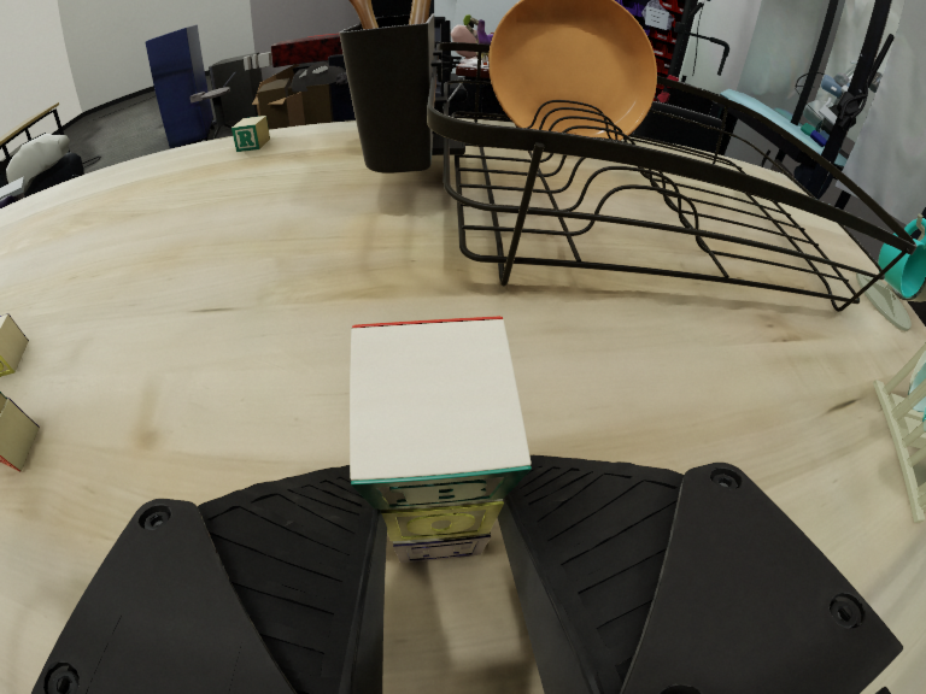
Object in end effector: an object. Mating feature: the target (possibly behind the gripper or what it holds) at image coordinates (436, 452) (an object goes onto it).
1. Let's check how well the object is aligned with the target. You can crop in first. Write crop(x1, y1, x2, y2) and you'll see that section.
crop(300, 230, 590, 520)
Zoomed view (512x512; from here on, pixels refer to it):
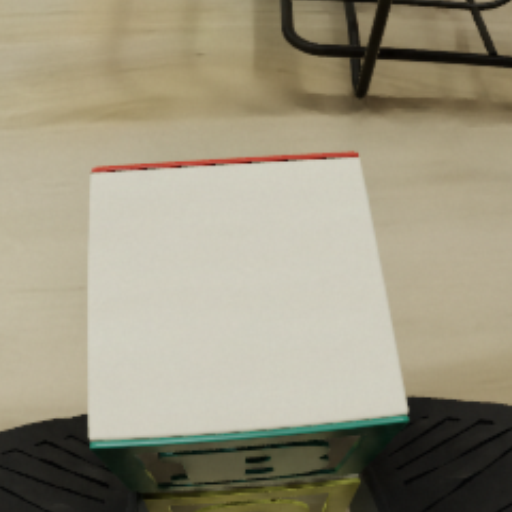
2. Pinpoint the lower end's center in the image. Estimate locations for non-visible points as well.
(235,375)
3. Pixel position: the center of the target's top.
(240,391)
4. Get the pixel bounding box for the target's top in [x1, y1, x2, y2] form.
[133, 294, 362, 501]
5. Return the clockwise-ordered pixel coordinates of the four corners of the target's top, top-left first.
(133,305), (328,294), (362,482), (137,501)
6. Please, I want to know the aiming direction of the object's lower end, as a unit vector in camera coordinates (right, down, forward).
[-0.07, 0.51, 0.86]
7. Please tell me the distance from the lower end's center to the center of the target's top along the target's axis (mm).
4.8
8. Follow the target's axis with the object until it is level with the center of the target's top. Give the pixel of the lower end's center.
(235,391)
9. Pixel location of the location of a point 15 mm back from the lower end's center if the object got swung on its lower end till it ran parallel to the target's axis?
(236,317)
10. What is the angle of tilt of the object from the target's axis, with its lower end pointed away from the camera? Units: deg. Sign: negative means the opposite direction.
10
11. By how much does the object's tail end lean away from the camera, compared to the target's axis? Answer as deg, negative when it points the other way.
-10
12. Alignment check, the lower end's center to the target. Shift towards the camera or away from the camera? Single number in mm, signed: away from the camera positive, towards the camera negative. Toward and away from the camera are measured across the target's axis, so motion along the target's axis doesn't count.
0.0
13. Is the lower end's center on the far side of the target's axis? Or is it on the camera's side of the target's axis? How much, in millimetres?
0.0 mm
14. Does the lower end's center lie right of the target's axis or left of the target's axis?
Left
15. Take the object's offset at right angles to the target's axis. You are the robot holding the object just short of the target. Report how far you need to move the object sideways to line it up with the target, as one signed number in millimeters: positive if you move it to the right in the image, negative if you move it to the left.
+0.7 mm
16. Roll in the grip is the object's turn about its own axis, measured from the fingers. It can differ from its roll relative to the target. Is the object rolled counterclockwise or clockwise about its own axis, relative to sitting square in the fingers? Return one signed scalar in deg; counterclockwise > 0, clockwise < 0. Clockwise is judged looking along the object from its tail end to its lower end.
1
